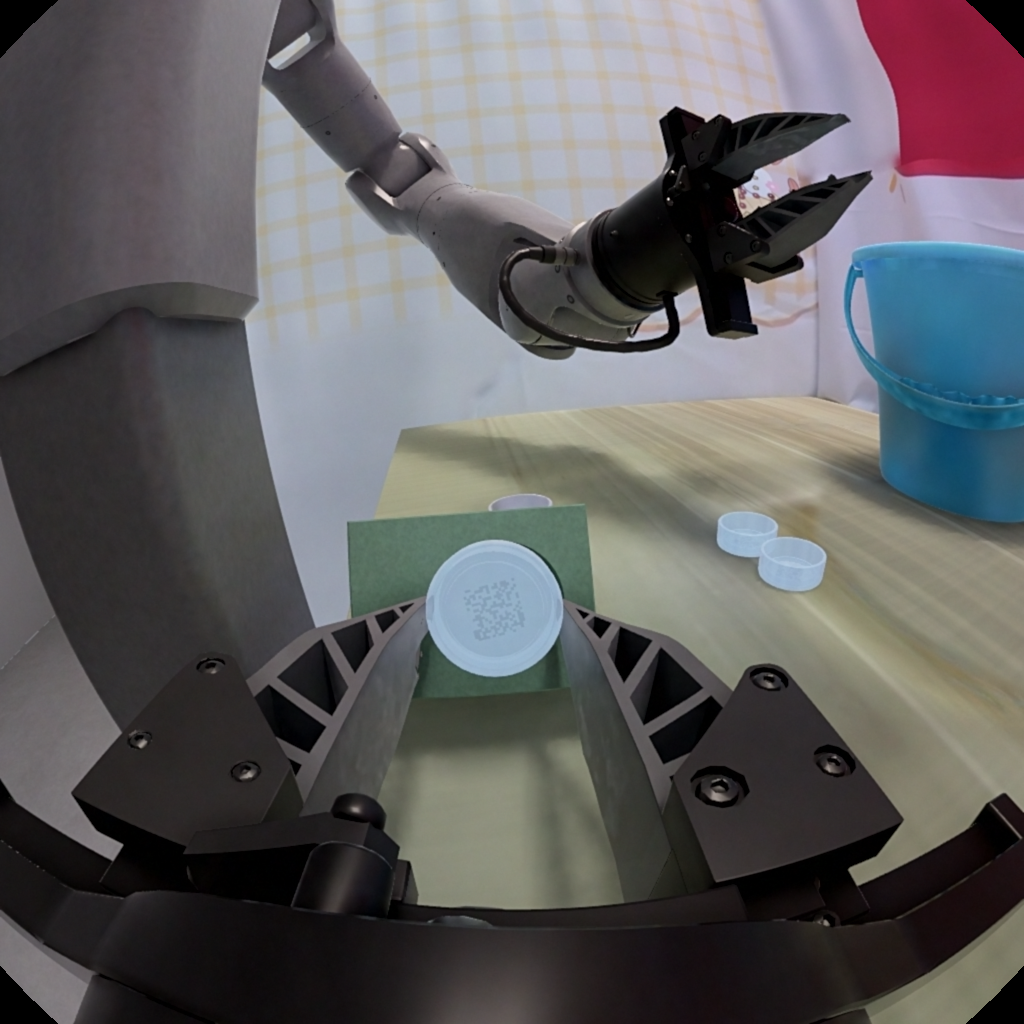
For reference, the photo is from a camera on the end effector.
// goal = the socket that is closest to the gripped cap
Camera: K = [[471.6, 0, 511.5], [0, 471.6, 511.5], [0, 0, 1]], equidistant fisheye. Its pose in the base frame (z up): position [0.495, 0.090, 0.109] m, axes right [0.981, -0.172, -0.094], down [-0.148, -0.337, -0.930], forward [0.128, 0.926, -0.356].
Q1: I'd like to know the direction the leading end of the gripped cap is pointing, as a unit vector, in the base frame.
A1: [0.12, 0.92, -0.37]

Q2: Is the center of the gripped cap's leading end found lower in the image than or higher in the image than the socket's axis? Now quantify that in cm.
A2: 0.0 cm

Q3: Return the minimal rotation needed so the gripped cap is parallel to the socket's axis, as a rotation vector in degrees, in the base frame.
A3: [-9, 2, 2]

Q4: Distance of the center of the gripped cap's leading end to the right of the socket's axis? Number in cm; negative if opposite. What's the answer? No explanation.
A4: -0.2

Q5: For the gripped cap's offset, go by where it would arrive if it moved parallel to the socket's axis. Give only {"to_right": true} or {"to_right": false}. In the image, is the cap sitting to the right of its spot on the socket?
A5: {"to_right": false}

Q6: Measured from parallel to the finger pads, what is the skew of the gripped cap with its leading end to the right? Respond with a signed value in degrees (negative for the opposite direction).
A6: -0.1

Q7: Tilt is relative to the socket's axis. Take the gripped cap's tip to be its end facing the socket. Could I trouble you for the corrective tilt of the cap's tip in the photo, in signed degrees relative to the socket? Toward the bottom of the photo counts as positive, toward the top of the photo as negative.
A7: +9.0°

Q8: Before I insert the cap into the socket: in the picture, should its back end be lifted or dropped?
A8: Lifted

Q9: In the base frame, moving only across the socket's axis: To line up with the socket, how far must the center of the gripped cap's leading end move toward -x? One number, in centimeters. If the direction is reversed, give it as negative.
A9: -0.2
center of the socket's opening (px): (502, 603)
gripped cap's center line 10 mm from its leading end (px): (494, 610)
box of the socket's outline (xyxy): [439, 541, 564, 665]
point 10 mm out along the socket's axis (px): (502, 604)
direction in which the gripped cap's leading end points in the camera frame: [-0.01, 0.02, 1.00]
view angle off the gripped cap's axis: 10.2°

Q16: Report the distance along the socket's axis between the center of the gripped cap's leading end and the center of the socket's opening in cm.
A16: Can't tell exactly when looking along the axis: roughly 0.2 to 1.5 cm. A side view would settle it.
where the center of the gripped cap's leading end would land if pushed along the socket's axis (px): (495, 602)
